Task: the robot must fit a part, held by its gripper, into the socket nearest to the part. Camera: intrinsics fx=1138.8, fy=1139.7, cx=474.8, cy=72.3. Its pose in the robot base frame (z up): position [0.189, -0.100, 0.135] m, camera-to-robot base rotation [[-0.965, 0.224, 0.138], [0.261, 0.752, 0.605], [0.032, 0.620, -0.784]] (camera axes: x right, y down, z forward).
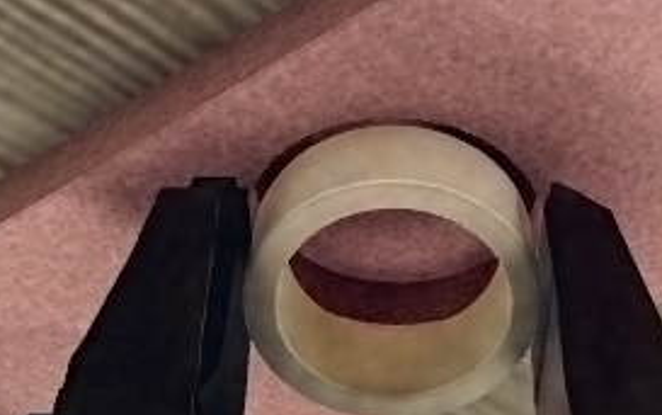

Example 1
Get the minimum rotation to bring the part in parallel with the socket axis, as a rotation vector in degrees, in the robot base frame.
[-11, 5, 0]

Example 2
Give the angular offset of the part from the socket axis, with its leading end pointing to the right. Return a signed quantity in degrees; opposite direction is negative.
-1

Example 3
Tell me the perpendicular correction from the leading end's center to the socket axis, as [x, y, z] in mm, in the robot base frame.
[0.8, 2.7, 0.0]

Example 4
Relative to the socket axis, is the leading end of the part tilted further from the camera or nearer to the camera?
further

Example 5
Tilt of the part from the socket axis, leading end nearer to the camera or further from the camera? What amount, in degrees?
11° further

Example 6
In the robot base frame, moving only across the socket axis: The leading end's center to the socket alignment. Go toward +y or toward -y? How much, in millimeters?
3 mm +y

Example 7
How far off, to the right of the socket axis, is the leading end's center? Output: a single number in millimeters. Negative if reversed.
0

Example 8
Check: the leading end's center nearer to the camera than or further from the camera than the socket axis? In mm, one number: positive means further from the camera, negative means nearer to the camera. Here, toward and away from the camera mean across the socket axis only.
-3

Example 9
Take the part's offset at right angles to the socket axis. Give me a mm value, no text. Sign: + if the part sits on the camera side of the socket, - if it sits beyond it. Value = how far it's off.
3

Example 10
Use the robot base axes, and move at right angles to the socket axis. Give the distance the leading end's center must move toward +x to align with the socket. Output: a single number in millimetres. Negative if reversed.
+1

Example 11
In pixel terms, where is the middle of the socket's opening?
[395, 229]

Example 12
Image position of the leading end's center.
[394, 243]

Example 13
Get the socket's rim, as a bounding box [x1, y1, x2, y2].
[247, 118, 541, 324]

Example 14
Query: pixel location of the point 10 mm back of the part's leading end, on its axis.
[393, 285]

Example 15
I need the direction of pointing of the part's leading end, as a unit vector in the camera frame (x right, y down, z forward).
[-0.06, -0.45, 0.89]

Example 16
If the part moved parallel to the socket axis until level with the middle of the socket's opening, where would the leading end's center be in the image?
[394, 216]

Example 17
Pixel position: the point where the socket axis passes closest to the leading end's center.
[394, 256]

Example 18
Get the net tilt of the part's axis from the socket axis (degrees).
12
